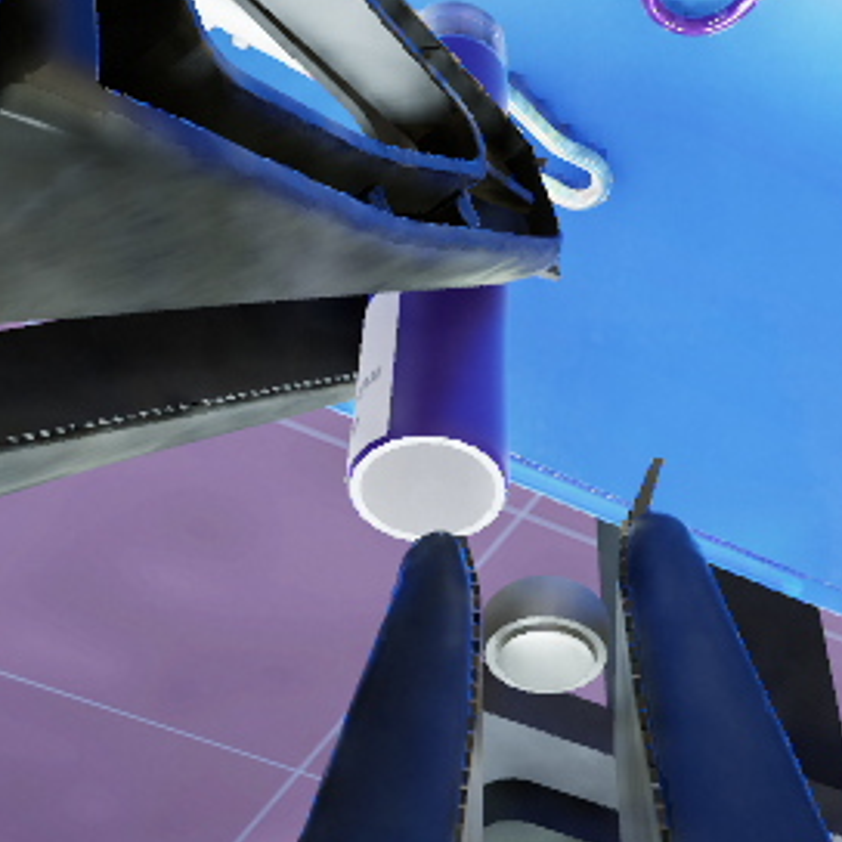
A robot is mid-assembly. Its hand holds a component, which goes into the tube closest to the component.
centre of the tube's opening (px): [427, 489]
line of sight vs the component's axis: 56 degrees
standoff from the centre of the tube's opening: 0.0125 m
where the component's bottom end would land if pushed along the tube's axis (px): [543, 461]
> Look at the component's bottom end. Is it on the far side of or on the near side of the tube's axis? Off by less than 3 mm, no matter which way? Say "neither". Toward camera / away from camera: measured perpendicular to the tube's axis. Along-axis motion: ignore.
near side
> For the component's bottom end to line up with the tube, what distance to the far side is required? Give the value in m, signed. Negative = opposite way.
0.0037
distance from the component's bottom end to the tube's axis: 0.0097 m
